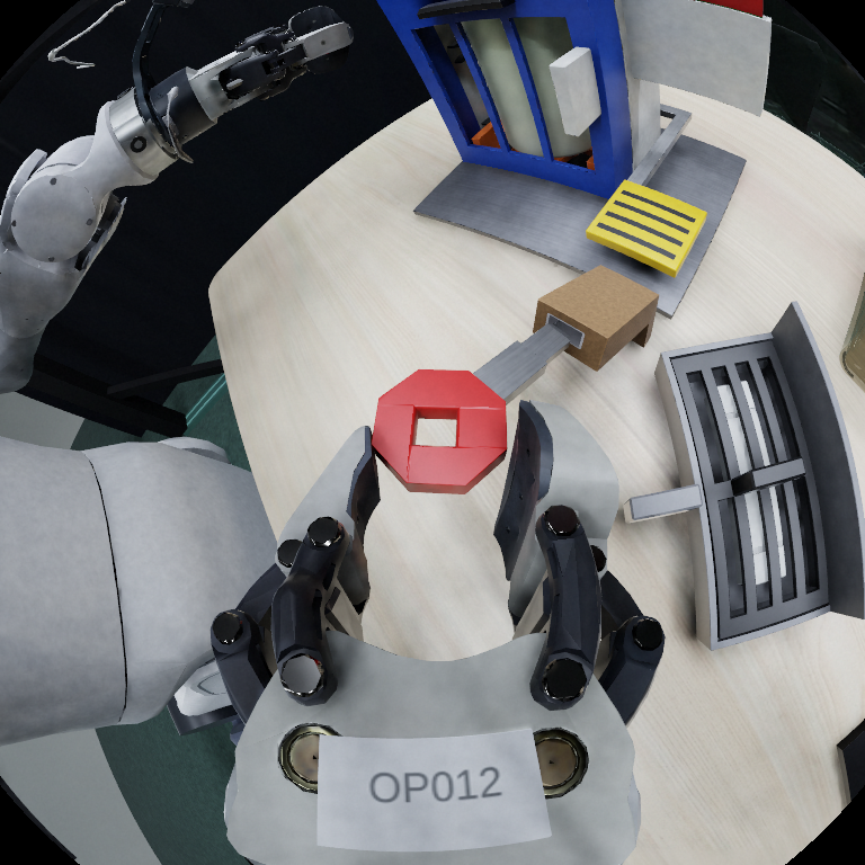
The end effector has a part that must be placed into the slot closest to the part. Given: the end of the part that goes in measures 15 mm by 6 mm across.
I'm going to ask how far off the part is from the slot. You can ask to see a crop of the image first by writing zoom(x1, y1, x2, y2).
zoom(480, 290, 620, 430)
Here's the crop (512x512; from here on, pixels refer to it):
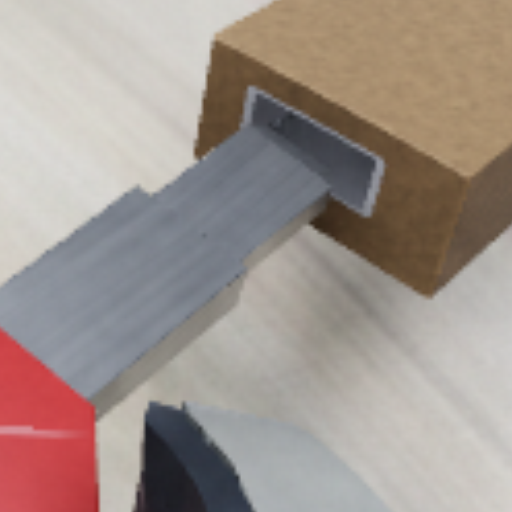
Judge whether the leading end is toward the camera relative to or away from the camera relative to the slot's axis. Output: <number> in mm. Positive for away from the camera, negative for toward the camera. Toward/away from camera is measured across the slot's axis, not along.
-0.5
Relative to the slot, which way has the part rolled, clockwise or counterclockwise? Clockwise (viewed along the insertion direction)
Clockwise
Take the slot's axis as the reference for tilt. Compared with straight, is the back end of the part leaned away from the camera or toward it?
Away from the camera
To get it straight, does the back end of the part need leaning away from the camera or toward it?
Toward the camera
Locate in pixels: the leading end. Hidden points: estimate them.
[301, 154]
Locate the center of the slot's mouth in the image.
[309, 151]
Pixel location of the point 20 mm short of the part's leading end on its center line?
[185, 245]
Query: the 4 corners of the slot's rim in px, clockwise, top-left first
[255, 91], [377, 160], [362, 211], [245, 143]
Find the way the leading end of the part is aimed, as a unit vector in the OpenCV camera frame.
[0.75, -0.59, 0.29]
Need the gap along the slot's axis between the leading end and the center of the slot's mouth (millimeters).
2.0 mm
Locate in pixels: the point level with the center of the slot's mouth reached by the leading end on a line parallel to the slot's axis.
[311, 147]
